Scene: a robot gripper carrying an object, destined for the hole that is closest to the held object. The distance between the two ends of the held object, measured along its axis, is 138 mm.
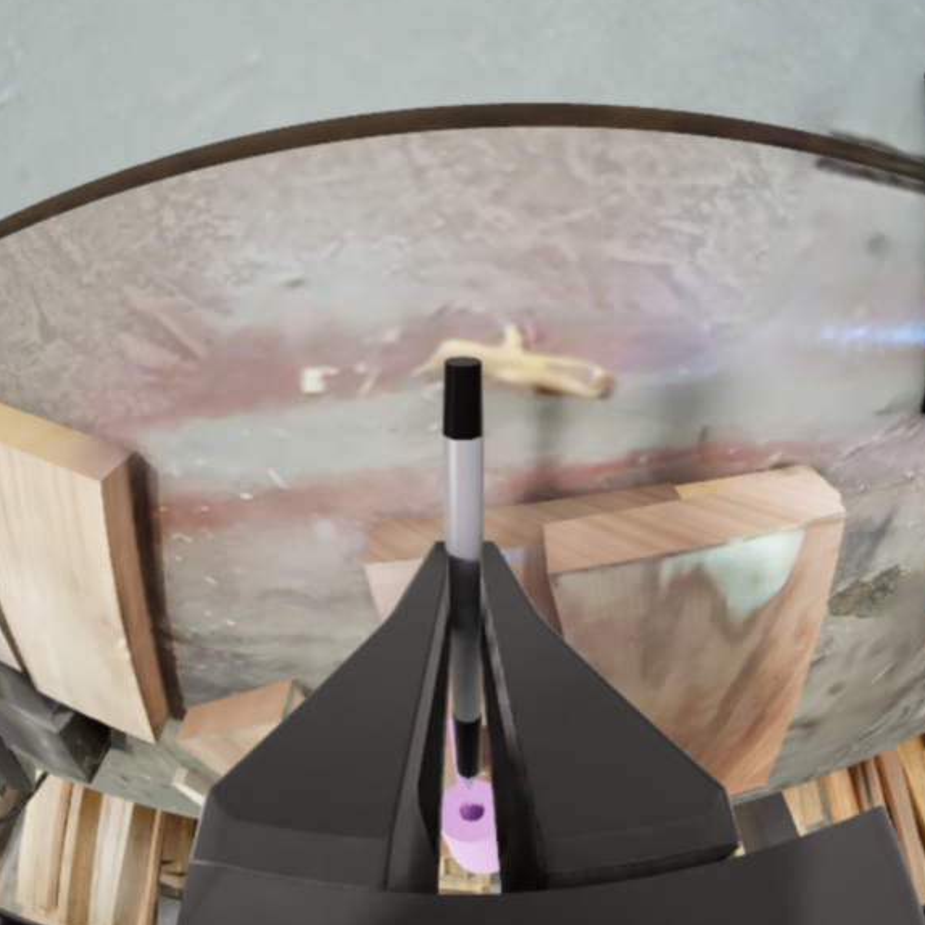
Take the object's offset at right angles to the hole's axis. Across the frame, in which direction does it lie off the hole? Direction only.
right
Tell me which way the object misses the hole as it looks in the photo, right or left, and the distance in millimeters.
Right, 1.5 millimeters
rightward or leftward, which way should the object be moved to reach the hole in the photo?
leftward
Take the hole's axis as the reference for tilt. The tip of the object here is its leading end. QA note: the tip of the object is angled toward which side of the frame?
Left
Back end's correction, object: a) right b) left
b
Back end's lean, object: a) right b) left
a
